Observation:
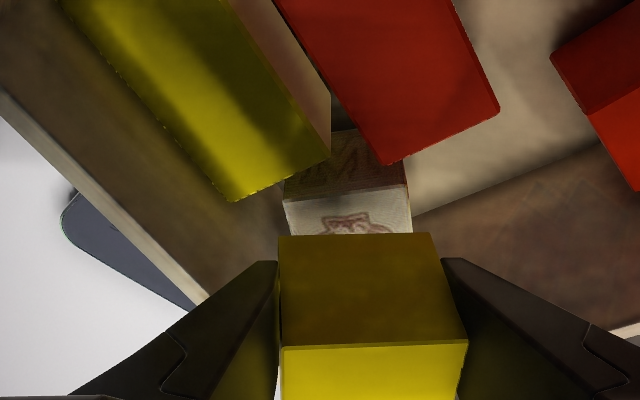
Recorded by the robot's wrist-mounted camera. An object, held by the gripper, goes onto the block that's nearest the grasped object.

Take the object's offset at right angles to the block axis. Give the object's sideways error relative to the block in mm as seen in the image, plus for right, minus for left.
-1.0 mm
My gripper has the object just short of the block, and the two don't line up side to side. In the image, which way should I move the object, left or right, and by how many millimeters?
Right, 1.0 mm
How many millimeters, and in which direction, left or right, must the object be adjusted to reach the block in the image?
1.0 mm, right
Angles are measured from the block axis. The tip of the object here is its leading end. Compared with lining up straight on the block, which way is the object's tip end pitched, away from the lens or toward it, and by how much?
Away from the lens, 3.0°
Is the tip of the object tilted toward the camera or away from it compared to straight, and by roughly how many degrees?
Away from the camera, 3.0°
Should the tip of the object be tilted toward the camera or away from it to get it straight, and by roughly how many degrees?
Toward the camera, 3.0°
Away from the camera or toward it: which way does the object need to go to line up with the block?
away
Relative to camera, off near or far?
Near
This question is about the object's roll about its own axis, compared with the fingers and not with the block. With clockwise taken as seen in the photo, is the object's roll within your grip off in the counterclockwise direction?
No
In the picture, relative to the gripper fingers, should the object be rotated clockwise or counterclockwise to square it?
It should be rotated counterclockwise.
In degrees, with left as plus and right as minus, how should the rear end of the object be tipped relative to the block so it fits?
+5.5°
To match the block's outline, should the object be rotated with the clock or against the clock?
against
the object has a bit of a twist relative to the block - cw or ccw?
cw
